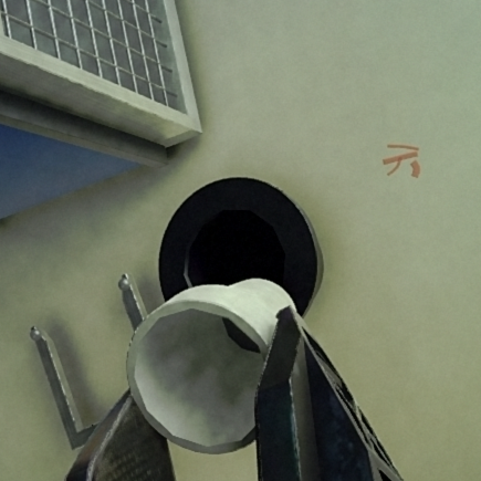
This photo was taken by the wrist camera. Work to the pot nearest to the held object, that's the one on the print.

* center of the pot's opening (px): x=232, y=264
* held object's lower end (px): x=258, y=316
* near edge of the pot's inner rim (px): x=283, y=263
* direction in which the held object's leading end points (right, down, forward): [0.36, -0.22, 0.90]
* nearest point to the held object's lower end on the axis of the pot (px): x=210, y=263
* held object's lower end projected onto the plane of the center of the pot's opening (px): x=278, y=314

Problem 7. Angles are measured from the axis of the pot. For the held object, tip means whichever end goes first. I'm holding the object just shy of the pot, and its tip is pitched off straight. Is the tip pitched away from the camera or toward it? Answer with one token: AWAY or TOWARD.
AWAY

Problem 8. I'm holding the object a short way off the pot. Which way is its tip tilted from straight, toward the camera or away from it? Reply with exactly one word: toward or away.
away

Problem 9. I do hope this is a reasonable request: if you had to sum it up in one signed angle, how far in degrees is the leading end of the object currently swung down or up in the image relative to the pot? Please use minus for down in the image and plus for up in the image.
+14.5°

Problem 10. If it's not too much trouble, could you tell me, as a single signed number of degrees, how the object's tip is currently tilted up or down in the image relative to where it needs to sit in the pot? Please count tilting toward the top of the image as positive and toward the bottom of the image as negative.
+14.5°

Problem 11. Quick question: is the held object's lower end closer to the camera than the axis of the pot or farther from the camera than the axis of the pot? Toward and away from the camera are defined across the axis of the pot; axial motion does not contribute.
closer
